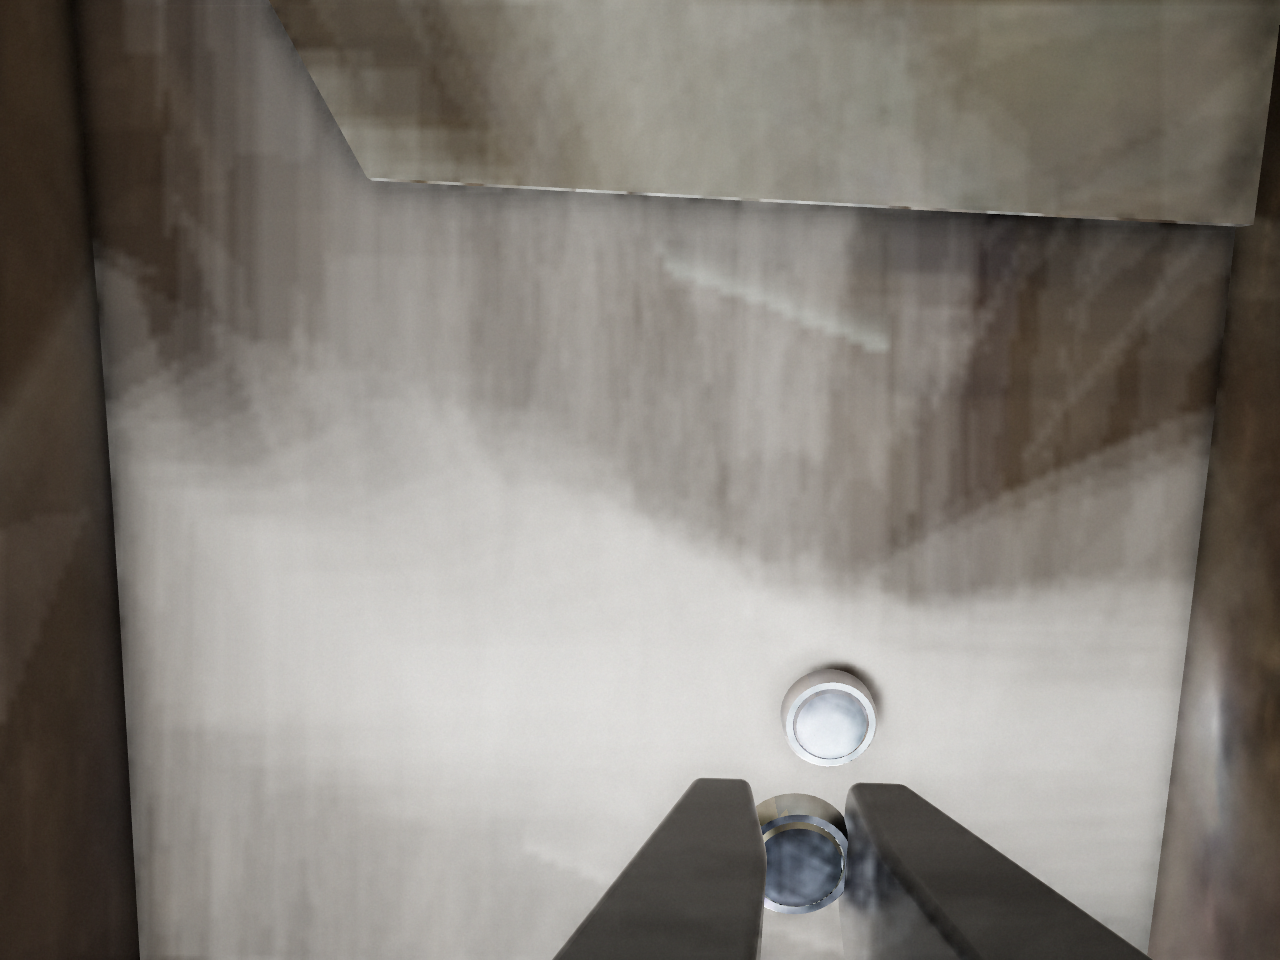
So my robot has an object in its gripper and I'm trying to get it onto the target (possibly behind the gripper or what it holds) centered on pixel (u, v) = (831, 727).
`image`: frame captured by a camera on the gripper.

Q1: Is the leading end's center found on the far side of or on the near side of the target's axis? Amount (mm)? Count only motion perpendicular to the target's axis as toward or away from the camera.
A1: Near side, 2.9 mm

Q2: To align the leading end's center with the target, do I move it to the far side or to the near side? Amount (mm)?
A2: Far side, 2.9 mm

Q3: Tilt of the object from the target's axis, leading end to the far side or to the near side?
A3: Near side

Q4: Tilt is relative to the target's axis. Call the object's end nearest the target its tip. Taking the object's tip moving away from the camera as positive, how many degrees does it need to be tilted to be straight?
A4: 2°

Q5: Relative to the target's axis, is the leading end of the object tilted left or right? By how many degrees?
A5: Right, 1°
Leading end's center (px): (792, 843)
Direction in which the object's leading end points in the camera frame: [0.00, -0.28, 0.96]
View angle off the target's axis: 25°
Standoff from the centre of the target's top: 24.5 mm
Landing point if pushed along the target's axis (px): (765, 713)
